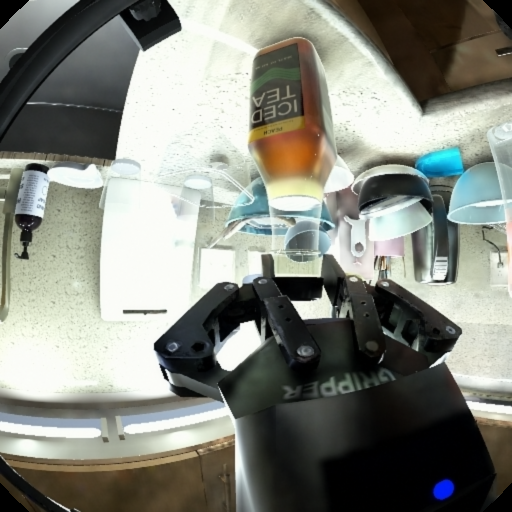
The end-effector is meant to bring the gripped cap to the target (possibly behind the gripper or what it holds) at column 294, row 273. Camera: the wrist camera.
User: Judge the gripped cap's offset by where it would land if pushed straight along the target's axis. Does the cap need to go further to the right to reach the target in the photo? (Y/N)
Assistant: N
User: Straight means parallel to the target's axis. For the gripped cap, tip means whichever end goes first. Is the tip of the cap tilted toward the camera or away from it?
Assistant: away
